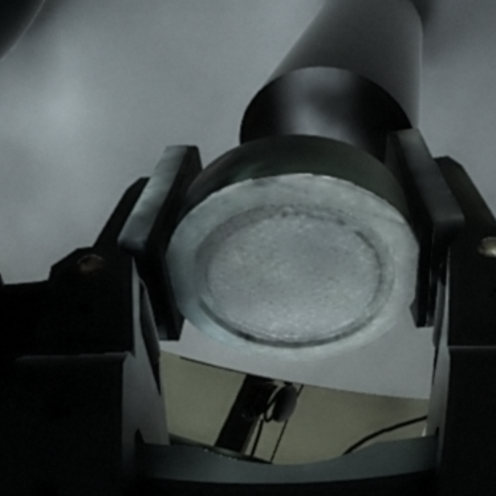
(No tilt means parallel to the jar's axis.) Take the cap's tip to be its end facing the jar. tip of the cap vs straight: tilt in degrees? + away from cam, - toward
+5°

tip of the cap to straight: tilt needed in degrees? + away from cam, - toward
-5°

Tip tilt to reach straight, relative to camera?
5° toward the camera.

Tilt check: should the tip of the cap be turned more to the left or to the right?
right

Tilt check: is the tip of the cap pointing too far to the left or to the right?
left

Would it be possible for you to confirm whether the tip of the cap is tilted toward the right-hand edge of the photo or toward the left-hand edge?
It is tilted toward the left-hand edge.
